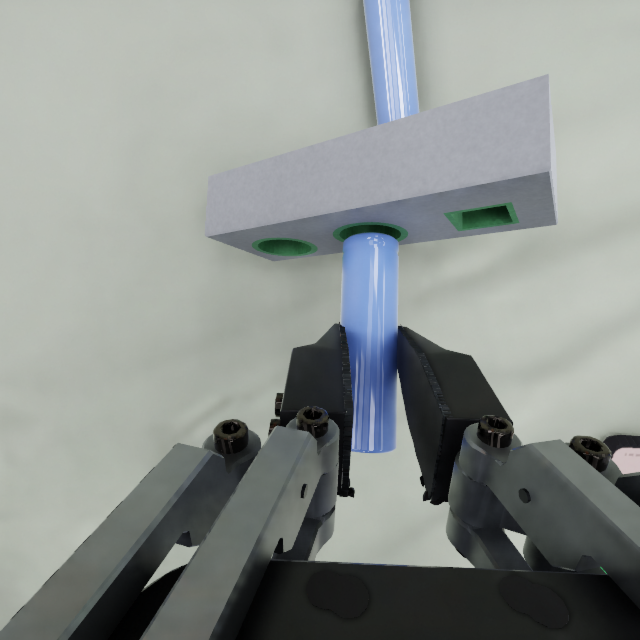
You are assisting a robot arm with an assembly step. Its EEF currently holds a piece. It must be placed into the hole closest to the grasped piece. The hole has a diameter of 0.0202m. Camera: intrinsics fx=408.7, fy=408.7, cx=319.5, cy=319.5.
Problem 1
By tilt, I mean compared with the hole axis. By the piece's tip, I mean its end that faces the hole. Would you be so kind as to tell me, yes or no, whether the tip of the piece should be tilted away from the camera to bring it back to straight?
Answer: No
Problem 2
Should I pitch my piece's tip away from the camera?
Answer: No.
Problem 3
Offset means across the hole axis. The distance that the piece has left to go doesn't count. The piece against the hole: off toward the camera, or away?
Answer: toward the camera
